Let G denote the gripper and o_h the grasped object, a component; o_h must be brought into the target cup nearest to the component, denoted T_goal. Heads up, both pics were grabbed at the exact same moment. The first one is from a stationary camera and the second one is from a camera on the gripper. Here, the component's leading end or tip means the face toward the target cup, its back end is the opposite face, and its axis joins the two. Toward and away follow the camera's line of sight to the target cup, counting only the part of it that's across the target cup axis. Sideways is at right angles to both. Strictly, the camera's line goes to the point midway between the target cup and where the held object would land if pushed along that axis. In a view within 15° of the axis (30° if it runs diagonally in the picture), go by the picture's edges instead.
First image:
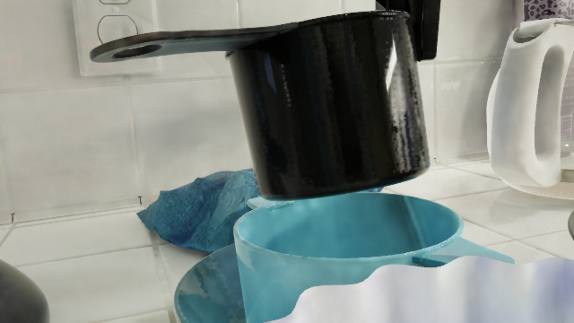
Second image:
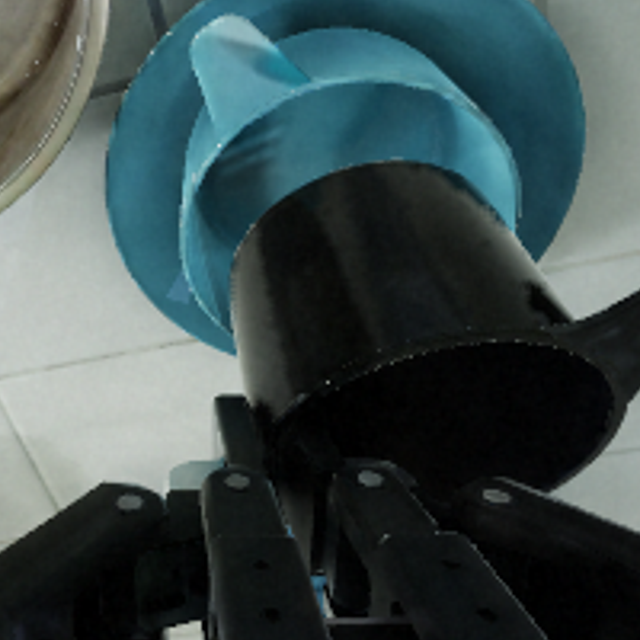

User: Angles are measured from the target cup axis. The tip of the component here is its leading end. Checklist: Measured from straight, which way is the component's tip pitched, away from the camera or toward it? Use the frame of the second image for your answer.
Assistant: The tip is pitched 10° toward the camera.
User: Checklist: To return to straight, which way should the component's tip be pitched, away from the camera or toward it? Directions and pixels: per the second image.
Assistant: The tip should be pitched 10° away from the camera.
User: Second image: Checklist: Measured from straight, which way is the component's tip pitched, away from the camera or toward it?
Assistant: The tip is pitched 10° toward the camera.
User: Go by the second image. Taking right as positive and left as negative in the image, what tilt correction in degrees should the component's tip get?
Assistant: 2°
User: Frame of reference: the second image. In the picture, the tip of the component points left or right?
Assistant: left
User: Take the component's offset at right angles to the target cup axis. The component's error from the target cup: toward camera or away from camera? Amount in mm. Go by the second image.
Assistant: Toward camera, 1.2 mm.
